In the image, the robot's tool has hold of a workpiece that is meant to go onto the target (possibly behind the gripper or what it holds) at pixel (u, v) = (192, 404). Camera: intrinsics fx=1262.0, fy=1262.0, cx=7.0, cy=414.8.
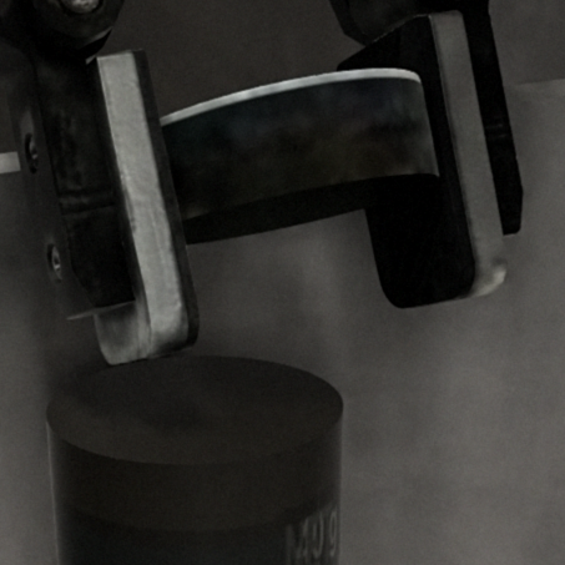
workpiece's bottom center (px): [282, 213]
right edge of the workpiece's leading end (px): [437, 180]
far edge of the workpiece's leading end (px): [285, 227]
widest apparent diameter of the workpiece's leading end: 314 px
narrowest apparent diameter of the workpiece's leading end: 34 px
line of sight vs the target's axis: 69°
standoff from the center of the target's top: 24.2 mm
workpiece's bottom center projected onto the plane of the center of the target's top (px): [282, 384]
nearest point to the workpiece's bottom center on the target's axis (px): [186, 230]

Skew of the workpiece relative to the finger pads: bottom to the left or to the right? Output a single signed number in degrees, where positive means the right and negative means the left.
-1

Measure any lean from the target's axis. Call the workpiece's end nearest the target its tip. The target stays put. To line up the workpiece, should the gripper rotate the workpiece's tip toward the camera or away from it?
Rotate the tip 20° away from the camera.

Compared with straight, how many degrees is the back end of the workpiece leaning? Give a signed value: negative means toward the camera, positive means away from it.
+20°

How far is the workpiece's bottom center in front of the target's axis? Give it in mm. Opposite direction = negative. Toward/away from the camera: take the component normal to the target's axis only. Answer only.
-7.1

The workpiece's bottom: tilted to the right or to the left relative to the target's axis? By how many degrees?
right, 10°
